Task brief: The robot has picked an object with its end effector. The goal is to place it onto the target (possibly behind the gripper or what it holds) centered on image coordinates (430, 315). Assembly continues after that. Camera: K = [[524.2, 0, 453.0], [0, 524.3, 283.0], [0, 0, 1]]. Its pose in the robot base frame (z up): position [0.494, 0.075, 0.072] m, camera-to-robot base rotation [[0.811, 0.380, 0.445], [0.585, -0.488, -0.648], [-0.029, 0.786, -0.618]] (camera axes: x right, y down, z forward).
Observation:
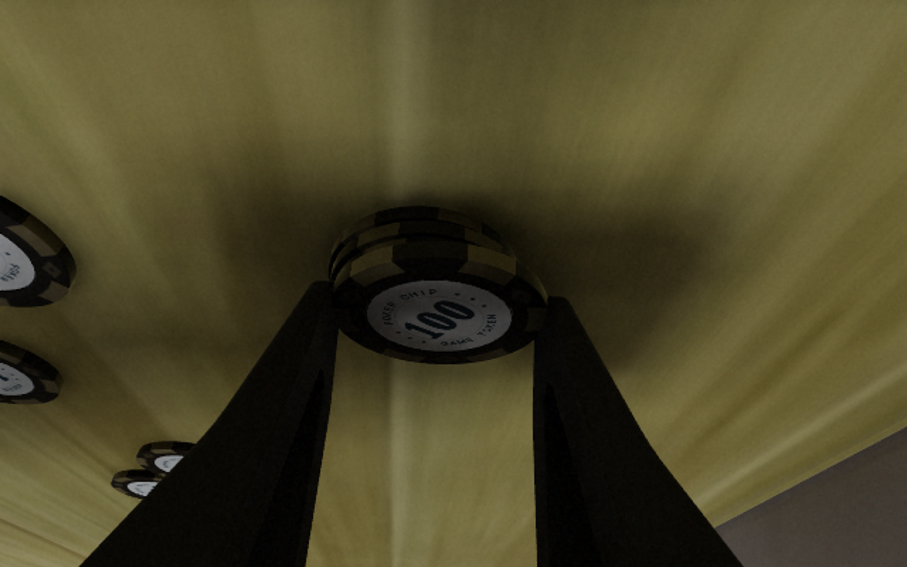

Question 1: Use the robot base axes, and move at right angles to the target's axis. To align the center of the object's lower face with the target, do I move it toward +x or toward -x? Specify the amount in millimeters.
+x, 3 mm
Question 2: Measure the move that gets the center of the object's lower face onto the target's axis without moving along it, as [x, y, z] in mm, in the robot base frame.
[2.7, -7.7, 0.0]
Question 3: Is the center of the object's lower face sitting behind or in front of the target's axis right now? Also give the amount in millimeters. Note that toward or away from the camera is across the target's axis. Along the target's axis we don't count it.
In front, 8 mm
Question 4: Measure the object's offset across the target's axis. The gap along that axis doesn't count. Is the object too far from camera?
No
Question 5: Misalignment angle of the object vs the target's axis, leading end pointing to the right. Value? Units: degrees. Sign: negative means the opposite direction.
-1
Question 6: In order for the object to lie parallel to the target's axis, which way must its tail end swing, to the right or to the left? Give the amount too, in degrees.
Left, 1 deg
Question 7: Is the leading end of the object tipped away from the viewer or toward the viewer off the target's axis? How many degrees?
Toward, 5 deg
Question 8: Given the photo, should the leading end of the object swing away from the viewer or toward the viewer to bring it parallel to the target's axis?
Away
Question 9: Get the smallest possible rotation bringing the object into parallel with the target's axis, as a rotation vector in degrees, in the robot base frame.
[-4, -3, 0]
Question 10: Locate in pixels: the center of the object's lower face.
(439, 305)
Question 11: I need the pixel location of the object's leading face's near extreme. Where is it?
(445, 240)
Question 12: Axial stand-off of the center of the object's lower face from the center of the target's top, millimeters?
3 mm
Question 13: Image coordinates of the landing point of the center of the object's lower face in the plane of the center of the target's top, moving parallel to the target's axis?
(440, 292)
